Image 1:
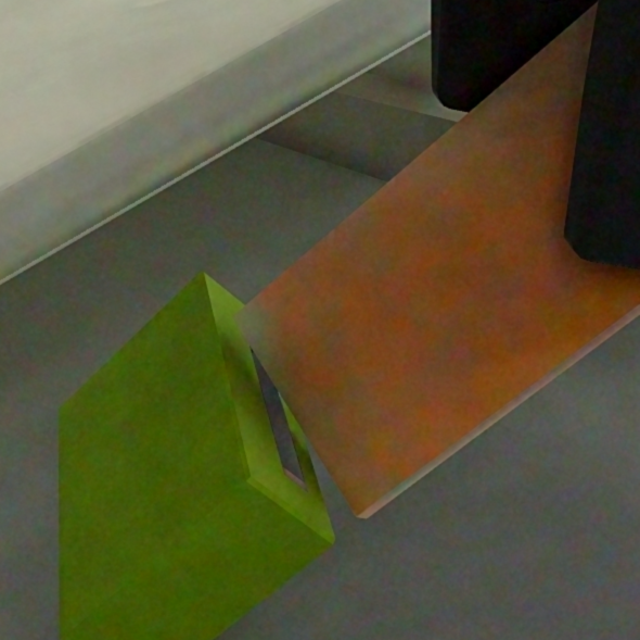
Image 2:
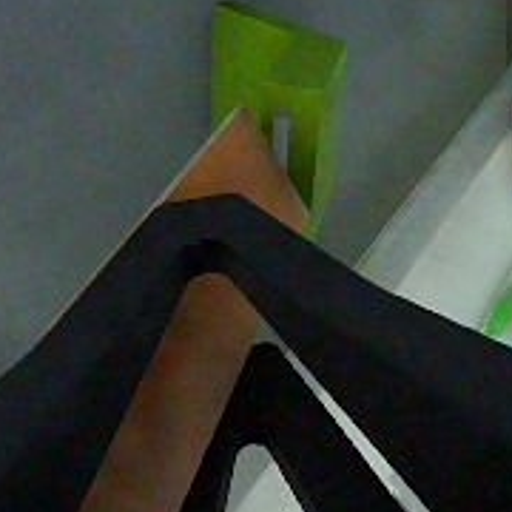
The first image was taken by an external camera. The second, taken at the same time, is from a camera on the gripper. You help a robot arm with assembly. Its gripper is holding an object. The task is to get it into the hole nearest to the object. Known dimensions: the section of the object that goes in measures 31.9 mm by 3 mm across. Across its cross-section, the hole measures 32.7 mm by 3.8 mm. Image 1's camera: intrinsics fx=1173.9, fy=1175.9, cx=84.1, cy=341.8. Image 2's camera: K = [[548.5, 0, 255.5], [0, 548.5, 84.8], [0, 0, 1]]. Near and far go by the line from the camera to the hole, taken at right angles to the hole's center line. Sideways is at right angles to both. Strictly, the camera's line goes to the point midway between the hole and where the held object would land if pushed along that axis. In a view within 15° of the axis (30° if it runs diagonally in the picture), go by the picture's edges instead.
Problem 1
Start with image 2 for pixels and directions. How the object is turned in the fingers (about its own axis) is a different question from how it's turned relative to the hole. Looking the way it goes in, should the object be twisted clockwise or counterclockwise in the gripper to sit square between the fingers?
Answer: It should be twisted clockwise in the gripper.
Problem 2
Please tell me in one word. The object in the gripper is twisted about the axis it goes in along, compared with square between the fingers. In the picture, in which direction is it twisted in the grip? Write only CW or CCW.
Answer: CCW
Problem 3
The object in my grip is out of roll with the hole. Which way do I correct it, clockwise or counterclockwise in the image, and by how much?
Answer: Clockwise, by 33.7°.
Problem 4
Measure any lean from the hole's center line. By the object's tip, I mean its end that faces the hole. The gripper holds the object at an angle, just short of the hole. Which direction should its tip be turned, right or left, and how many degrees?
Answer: Left, 2.0 degrees
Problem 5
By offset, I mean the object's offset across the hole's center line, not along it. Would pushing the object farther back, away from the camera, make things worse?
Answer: No
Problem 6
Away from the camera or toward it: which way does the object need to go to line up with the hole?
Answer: away
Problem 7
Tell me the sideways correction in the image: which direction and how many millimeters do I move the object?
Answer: Right, 2.5 mm
